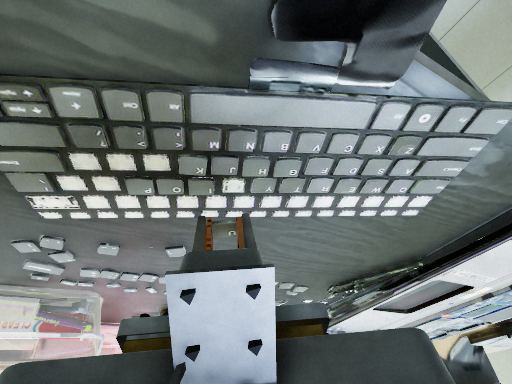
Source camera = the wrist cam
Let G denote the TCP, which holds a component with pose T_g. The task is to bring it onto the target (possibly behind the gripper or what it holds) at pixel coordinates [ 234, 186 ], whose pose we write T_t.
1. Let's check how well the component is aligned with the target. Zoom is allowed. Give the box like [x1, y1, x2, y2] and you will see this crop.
[180, 160, 280, 260]
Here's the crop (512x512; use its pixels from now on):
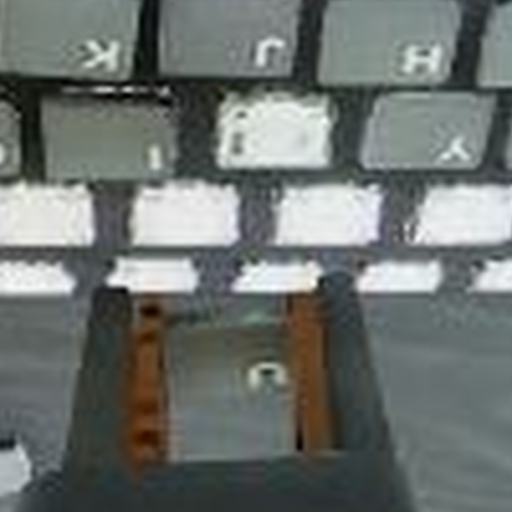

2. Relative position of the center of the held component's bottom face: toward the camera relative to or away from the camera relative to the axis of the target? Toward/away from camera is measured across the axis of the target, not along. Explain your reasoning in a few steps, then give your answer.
Leading end at (227, 346), target at (277, 137)
Gap along the axis ≈ 32.4 mm
Pushed straight on, it lands at (219, 114)
Its miss has a component of 25.6 px toward the camera
Scale that way ≈ 5.14 px/mm
Offset = 25.6 / 5.14 = 5.0 mm
Answer: toward

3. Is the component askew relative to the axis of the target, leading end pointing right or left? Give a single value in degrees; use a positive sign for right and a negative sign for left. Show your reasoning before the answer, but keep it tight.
Leading end at (227, 346)
10 mm back along its center line: (230, 428)
If it were straight, that would be at (230, 428)
The difference has a component of 0.3 px right
At about 9.62 px/mm, that's 0.3 / 9.62 = 0.0 mm
Its rear end leans asin(0.0 / 10) = 0° that way
Answer: 0

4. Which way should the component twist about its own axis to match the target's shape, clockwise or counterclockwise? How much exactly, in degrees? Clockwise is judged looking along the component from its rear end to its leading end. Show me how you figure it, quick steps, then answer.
Across its leading end, its midline runs from (156, 349) to (298, 342)
Matched to the target, that would run from (156, 347) to (298, 344)
So it's rolled about 4° counterclockwise
Answer: clockwise, 4°

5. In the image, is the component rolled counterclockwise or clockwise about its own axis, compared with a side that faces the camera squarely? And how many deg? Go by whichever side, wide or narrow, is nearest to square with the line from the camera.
0°

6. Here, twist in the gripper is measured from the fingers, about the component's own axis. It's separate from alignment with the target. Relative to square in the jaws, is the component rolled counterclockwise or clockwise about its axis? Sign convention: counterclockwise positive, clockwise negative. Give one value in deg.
-1
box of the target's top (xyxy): [218, 102, 338, 169]
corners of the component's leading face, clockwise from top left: (151, 312), (299, 304), (297, 377), (160, 384)
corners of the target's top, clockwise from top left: (223, 102), (338, 102), (328, 169), (218, 169)
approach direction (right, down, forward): [-0.09, -0.79, 0.60]
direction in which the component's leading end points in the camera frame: [-0.09, -0.80, 0.60]
